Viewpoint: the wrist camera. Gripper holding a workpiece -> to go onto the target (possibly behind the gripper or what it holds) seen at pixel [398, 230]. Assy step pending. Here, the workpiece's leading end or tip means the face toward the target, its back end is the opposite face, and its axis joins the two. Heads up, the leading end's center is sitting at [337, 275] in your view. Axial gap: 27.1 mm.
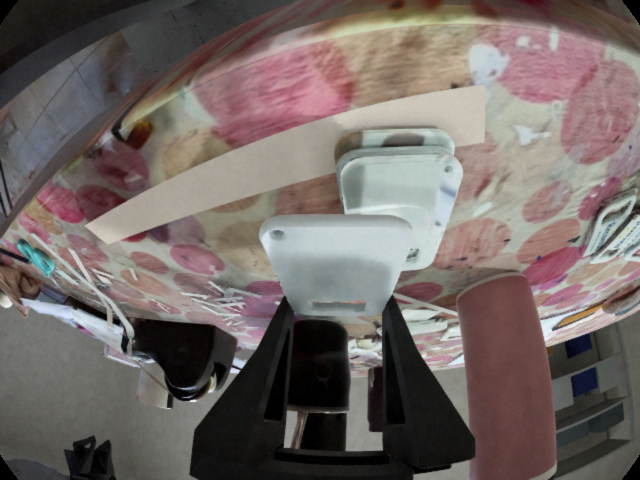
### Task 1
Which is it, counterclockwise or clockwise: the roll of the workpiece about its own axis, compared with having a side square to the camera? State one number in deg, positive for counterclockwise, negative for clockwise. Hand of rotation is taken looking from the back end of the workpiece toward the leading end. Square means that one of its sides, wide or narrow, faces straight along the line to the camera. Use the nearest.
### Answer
1
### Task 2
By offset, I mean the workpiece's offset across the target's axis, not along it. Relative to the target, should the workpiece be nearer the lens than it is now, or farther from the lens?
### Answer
Farther
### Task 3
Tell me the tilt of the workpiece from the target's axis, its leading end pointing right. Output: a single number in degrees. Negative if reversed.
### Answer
1
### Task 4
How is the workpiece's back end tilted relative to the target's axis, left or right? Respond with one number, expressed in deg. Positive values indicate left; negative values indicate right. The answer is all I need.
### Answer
1
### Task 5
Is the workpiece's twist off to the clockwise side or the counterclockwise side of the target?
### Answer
clockwise
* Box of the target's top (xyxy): [340, 159, 460, 273]
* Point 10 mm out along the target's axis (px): [401, 248]
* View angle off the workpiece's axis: 63 deg
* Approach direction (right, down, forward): [0.04, -0.82, 0.58]
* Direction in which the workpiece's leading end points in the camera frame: [0.05, -0.82, 0.57]
